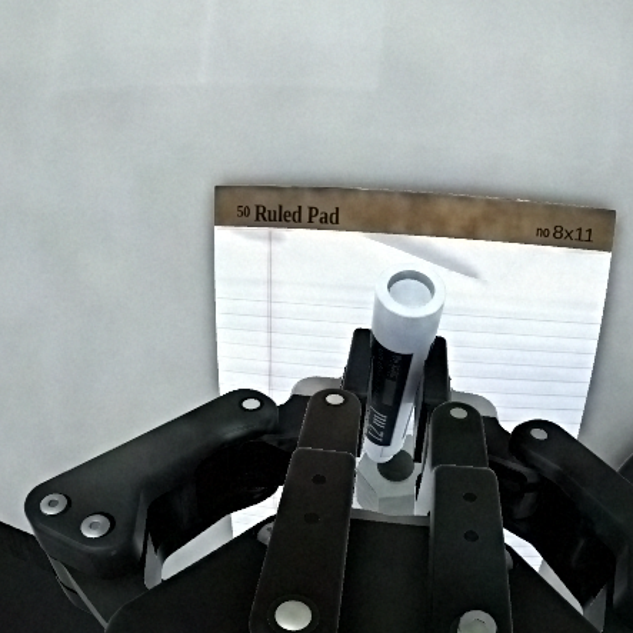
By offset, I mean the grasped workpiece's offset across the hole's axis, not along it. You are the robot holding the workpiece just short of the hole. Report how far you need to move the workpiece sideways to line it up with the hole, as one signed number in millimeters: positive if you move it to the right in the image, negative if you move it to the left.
+7 mm

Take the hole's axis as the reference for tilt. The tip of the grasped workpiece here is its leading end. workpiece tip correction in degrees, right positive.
3

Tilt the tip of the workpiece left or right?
Right

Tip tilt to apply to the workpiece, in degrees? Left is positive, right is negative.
-3°

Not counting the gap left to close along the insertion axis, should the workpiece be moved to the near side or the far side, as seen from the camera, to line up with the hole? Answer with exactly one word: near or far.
far

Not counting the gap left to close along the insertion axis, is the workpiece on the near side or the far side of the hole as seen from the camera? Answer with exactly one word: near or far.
near

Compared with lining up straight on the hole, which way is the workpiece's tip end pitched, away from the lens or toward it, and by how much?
Away from the lens, 6°
